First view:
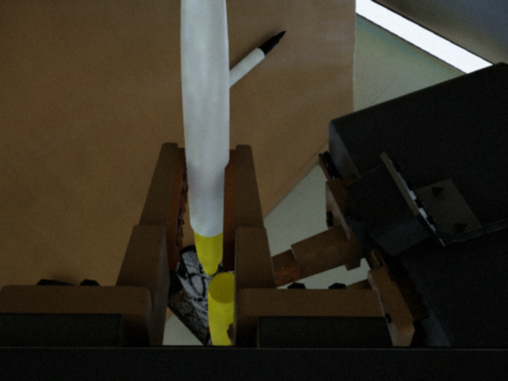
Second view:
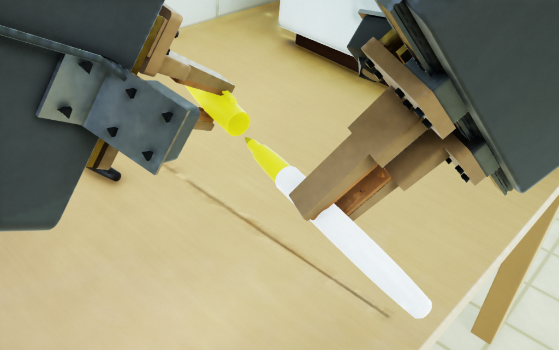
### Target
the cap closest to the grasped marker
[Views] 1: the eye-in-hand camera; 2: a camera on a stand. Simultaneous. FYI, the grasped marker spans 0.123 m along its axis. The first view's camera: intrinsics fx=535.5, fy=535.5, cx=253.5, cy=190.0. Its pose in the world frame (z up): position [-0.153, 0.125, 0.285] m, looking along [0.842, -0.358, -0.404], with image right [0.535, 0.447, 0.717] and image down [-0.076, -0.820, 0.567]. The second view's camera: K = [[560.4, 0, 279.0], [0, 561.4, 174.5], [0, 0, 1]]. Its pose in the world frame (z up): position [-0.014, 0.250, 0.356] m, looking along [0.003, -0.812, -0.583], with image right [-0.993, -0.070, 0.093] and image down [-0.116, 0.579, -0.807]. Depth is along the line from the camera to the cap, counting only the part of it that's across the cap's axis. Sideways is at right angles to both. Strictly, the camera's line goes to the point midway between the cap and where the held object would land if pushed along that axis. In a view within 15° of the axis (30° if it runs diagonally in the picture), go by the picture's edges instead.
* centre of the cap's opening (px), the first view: (225, 287)
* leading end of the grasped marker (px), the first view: (210, 275)
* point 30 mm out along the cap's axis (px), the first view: (227, 245)
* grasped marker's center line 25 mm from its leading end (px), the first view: (209, 240)
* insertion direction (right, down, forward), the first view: [-0.06, 0.61, 0.79]
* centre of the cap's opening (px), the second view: (238, 124)
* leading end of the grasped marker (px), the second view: (245, 137)
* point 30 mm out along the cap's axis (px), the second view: (270, 155)
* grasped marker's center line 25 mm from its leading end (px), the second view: (272, 164)
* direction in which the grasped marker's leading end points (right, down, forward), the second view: [-0.54, -0.52, 0.66]
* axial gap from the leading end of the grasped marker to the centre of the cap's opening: 4 mm
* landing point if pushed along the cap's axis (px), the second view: (241, 134)
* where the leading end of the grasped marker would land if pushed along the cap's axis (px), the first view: (210, 280)

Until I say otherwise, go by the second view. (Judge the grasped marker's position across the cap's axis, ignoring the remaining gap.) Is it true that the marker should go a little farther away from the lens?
No

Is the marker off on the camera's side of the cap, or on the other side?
the other side

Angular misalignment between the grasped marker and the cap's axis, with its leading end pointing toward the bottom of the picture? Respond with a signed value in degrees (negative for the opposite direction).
0

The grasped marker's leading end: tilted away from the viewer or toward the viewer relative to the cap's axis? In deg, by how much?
0°
